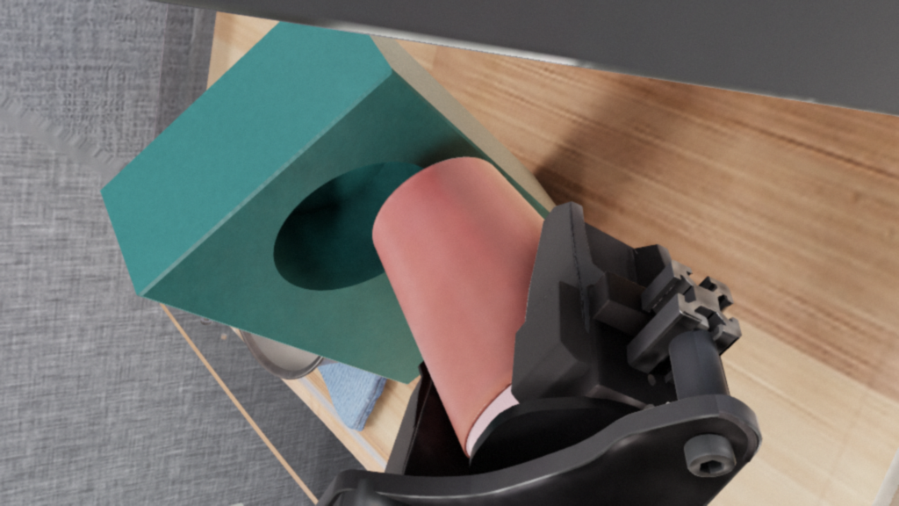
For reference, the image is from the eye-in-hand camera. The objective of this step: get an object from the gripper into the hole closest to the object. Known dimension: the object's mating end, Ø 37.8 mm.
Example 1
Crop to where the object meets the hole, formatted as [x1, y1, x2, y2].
[140, 0, 610, 470]
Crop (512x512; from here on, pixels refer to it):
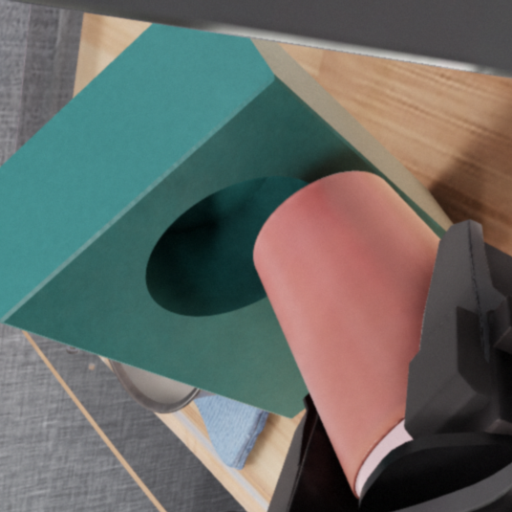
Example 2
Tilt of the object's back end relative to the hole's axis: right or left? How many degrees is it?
right, 0.7 deg
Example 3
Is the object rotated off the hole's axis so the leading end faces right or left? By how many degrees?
left, 0.7 deg
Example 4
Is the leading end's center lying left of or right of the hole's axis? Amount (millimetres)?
right, 17.5 mm
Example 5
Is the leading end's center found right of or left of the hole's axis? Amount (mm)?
right, 17.5 mm
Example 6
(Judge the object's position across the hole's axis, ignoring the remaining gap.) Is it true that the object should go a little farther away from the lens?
Yes
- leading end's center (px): [323, 229]
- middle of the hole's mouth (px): [240, 250]
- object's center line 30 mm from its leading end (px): [394, 337]
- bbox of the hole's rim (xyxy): [145, 176, 329, 316]
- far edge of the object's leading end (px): [342, 266]
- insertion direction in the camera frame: [-0.45, -0.73, 0.52]
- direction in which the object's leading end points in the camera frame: [-0.46, -0.71, 0.53]
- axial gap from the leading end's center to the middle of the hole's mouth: 9.6 mm
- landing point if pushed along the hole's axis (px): [303, 197]
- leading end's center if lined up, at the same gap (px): [258, 283]
